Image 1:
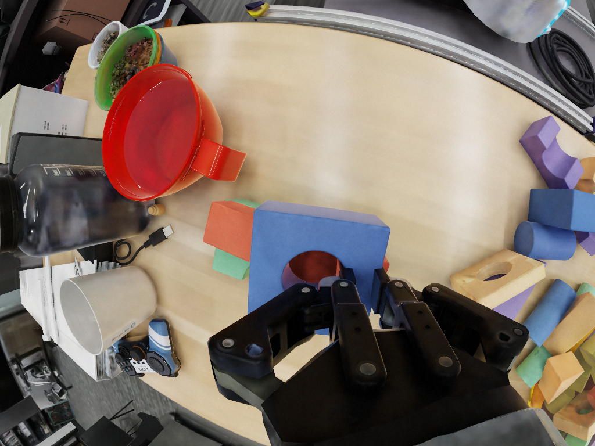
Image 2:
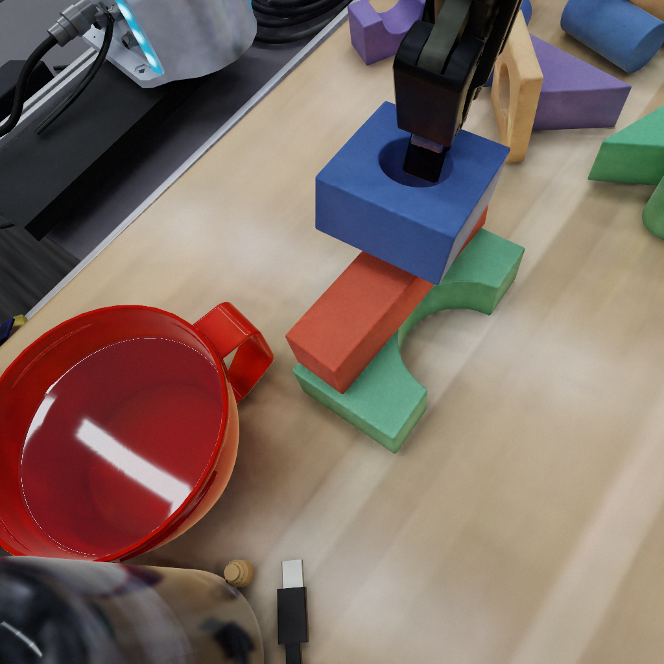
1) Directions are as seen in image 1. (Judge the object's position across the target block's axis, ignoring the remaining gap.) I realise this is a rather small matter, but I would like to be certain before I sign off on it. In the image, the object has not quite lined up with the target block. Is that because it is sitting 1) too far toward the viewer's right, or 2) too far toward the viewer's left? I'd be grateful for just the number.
1
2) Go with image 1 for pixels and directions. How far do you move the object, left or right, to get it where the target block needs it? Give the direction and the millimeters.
21.8 mm left
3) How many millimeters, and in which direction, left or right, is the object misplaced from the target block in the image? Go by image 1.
21.8 mm, right
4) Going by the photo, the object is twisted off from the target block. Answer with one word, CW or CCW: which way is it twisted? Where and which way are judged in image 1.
CCW
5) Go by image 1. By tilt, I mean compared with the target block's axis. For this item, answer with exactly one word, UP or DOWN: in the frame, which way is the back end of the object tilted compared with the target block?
DOWN
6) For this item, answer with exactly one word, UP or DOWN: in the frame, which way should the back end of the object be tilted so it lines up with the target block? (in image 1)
UP
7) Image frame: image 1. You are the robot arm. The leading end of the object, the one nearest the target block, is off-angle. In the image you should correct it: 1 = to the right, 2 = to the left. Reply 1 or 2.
1
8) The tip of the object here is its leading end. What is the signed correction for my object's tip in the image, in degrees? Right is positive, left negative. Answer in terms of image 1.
9°
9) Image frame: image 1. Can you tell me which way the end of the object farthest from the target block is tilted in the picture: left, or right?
Right
